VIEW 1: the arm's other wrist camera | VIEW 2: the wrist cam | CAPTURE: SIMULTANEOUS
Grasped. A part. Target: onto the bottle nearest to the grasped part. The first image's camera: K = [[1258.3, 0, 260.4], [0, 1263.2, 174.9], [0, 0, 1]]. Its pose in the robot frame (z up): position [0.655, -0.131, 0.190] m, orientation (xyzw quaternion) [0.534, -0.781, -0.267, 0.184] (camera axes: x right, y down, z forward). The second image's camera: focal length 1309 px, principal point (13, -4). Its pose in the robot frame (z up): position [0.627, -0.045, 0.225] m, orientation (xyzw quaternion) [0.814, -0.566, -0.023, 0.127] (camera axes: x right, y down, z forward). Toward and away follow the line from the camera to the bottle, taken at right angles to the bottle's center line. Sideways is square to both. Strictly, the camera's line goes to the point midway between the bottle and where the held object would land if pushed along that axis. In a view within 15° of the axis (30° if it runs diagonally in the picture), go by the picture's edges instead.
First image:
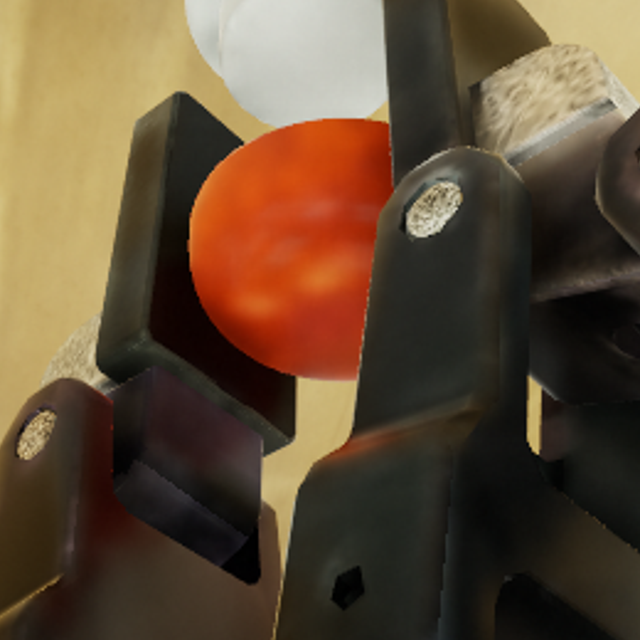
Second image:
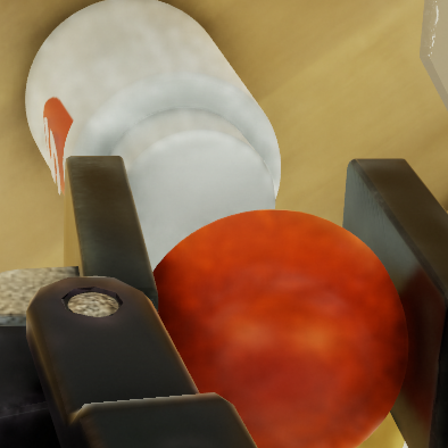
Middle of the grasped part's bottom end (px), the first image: (341, 228)
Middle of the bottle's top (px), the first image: (312, 59)
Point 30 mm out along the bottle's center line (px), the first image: (322, 226)
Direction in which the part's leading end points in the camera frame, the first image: [0.03, -0.69, 0.73]
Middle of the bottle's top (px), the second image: (196, 209)
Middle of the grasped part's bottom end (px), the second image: (264, 327)
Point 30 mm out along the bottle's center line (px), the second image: (261, 315)
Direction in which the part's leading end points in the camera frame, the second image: [-0.02, -0.28, 0.96]
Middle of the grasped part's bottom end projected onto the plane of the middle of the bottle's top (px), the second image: (200, 223)
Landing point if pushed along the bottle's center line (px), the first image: (328, 67)

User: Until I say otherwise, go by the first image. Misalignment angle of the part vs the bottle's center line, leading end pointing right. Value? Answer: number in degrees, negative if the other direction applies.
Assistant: 2

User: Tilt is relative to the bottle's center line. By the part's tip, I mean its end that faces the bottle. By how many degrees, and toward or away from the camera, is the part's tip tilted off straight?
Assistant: 5 degrees, toward the camera.

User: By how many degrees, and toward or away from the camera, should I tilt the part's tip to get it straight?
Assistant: 5 degrees, away from the camera.

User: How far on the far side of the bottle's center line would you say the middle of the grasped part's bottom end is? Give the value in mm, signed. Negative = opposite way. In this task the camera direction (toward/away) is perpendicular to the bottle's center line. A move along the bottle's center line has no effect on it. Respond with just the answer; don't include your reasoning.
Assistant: 1

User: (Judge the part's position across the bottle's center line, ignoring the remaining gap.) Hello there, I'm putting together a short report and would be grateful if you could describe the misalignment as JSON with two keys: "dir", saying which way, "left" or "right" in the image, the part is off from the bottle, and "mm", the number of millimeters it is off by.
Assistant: {"dir": "right", "mm": 2}

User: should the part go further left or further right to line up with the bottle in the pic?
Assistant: further left
